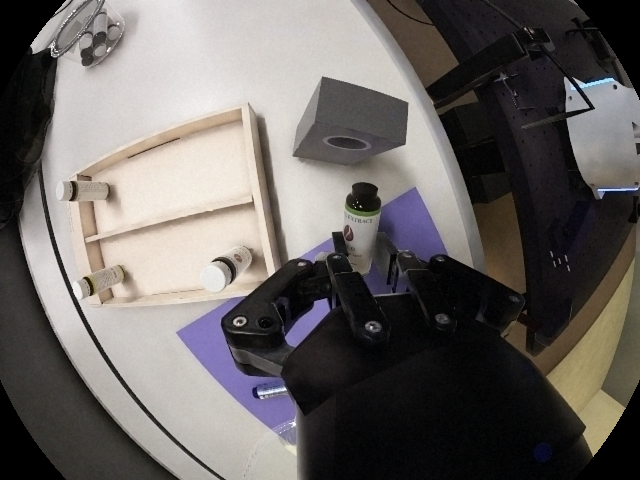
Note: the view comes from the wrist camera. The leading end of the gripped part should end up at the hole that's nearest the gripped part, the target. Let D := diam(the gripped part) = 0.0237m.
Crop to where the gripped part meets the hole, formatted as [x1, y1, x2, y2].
[230, 90, 500, 360]
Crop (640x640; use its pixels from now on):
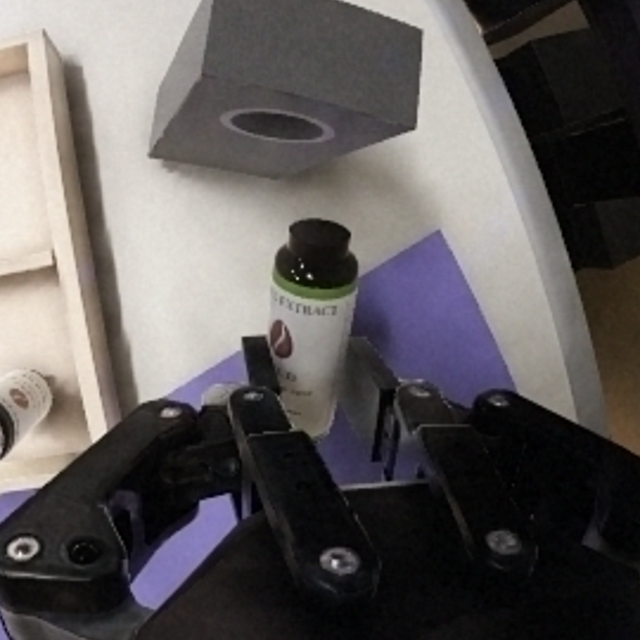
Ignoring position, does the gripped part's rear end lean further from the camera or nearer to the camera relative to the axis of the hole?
further
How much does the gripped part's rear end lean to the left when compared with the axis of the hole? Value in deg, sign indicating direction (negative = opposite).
-3
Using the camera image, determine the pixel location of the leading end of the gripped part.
[320, 231]
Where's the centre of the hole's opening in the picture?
[277, 126]
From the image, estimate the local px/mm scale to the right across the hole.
3.6
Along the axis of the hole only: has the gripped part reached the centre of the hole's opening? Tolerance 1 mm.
no
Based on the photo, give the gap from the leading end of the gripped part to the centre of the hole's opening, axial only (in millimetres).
28.9 mm
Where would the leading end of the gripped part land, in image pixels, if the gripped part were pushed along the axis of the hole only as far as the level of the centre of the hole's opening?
[333, 124]
